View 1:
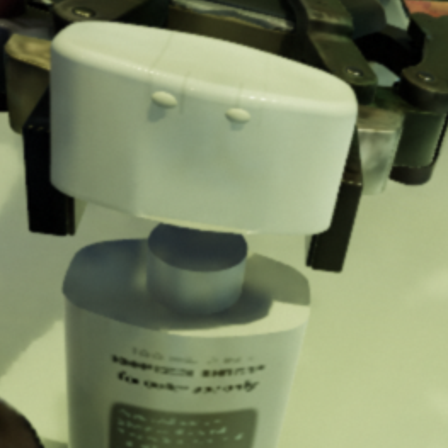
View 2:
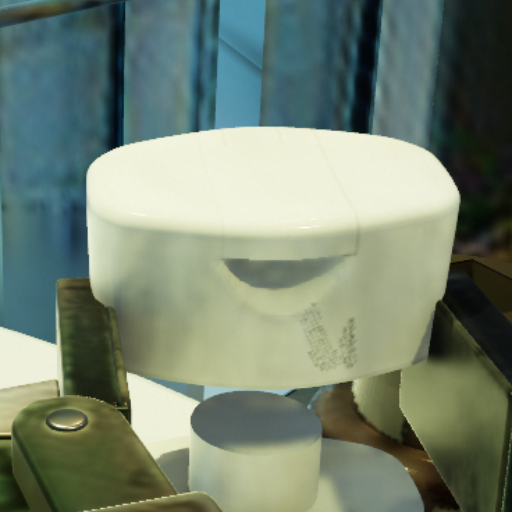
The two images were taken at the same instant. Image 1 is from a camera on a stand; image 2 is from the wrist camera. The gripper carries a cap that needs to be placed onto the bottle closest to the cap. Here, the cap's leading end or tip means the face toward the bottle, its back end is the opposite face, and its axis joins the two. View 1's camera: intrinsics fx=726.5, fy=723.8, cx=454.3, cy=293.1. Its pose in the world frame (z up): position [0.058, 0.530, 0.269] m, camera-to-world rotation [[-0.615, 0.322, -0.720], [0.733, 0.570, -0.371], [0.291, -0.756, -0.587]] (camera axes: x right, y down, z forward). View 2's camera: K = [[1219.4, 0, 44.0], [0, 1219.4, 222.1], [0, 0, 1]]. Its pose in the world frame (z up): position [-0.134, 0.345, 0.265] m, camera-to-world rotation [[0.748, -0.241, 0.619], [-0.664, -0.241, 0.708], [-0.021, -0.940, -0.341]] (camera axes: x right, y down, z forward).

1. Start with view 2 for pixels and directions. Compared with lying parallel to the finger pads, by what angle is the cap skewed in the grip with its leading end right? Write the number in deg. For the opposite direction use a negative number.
1
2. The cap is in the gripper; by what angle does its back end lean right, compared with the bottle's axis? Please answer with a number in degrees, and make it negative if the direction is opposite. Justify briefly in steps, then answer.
Leading end at [259, 325]
20 mm back along its center line: [267, 194]
If it were straight, that would be at [265, 186]
The difference has a component of 2.9 px right
At about 7.81 px/mm, that's 2.9 / 7.81 = 0.4 mm
Its back end leans asin(0.4 / 20) = 1° that way, so its leading end points left
So: 1
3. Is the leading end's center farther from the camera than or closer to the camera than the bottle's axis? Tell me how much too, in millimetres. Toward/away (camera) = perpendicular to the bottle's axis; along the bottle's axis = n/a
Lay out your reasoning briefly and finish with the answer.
View 2: leading end at [259, 325], bottle at [255, 420]
View 1: leading end at [200, 191], bottle at [199, 242]
Let g be the gap along the axis, d the offset away from view 2's camera, and s the offset to the right in view 2
s ≈ 0.0 mm
In view 2 it looks 13.0 mm out along the axis: 0.88 g + 0.48 d = 13.0
In view 1 it looks 9.1 mm out along the axis: 0.8 g - 0.58 d + 0.14 s = 9.1
Solving: g = 13.3 mm, d = 2.7 mm
So: Farther, 2.7 mm
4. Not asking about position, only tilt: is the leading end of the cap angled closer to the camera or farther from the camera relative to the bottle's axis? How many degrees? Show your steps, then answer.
Leading end at [259, 325]
20 mm back along its center line: [267, 194]
If it were straight, that would be at [265, 186]
The difference has a component of 7.1 px closer to the camera
At about 2.42 px/mm, that's 7.1 / 2.42 = 2.9 mm
Its back end leans asin(2.9 / 20) = 8° that way, so its leading end points farther from the camera
So: Farther, 8°
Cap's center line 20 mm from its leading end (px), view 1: [214, 80]
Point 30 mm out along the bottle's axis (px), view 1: [214, 99]
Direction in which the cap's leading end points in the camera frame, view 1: [-0.27, 0.84, 0.47]
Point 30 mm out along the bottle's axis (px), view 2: [264, 216]
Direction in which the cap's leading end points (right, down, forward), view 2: [0.03, 0.88, 0.48]
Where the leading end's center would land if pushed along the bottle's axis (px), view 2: [255, 411]
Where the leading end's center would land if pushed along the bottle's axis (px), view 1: [194, 250]
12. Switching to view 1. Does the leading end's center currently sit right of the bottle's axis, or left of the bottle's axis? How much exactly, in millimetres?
Left, 0.6 mm
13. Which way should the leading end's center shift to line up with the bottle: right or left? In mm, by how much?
Right, 0.6 mm
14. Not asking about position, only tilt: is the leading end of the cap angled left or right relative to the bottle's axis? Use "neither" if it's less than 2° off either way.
neither
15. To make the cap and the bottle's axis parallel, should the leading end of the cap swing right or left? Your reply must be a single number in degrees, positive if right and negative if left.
1
